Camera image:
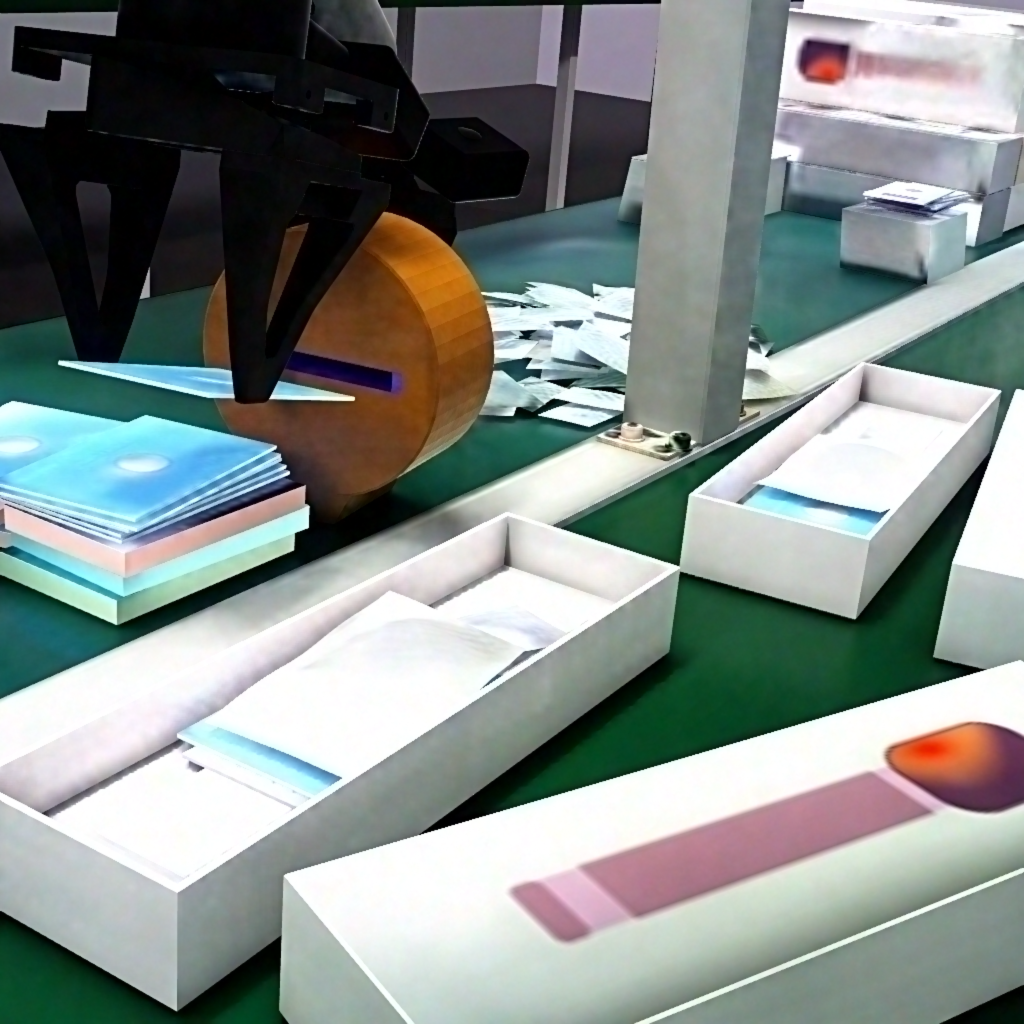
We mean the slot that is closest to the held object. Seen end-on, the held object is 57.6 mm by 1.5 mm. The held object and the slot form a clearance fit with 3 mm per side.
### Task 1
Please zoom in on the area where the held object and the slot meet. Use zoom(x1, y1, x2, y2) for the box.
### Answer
zoom(160, 190, 630, 660)
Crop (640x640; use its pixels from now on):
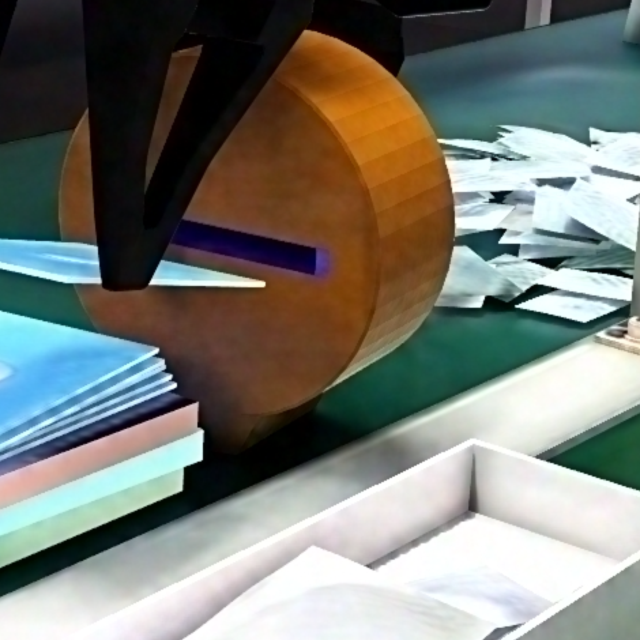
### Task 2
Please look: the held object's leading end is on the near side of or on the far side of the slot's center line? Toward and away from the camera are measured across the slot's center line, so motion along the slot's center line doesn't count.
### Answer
near side
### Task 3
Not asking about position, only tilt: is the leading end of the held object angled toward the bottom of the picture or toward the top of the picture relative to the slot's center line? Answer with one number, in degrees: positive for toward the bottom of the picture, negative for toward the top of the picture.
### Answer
13.6
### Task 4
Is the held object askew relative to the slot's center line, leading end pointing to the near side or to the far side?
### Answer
far side
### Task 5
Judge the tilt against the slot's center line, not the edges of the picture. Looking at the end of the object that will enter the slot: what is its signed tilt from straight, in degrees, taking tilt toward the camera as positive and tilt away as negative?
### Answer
-5.6°
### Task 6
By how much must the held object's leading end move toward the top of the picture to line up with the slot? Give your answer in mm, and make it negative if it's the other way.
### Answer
1.8
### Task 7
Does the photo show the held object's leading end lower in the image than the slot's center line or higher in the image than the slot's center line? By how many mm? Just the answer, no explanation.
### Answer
lower, 1.8 mm
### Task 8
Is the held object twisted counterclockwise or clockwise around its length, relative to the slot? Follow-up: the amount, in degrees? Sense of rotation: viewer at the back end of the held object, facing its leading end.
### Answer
counterclockwise, 1.2 deg
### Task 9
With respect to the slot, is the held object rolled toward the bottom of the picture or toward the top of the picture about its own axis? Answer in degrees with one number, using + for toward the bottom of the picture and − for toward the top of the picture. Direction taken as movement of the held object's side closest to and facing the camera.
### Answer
-1.2
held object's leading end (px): (171, 264)
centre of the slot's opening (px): (213, 239)
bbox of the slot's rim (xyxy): [114, 204, 316, 275]
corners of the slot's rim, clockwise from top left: (115, 204), (316, 248), (315, 275), (114, 230)
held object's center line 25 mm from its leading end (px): (116, 262)
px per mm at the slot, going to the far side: 3.0
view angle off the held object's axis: 32.8 deg
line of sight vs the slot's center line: 34.5 deg
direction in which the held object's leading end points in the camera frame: [0.42, -0.05, 0.91]
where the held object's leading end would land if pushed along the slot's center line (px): (225, 241)
